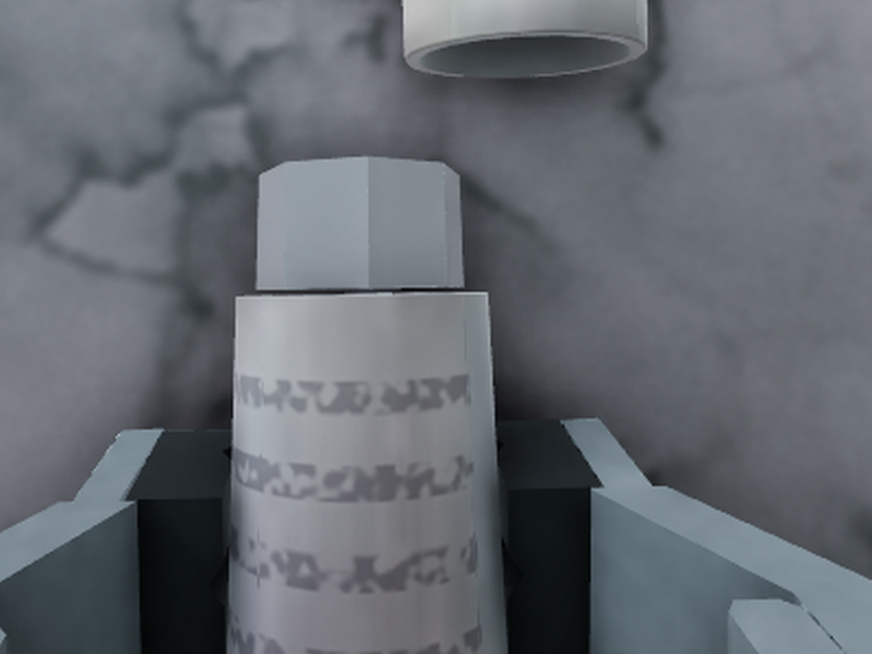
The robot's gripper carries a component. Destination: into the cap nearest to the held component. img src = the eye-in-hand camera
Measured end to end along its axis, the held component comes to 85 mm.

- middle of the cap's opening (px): (521, 59)
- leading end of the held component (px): (360, 174)
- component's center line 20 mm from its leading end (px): (362, 348)
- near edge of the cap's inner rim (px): (535, 35)
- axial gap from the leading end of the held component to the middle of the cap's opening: 14.1 mm
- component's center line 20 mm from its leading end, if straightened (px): (361, 345)
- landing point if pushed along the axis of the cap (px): (359, 58)
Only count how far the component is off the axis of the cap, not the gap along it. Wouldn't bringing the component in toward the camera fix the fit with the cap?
No
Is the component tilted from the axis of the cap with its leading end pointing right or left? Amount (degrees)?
1 degree left
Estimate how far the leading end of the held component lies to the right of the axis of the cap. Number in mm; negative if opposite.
-19.8
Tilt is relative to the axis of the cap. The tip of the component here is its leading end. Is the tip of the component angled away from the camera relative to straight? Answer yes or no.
yes
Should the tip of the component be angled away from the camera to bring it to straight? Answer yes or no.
no
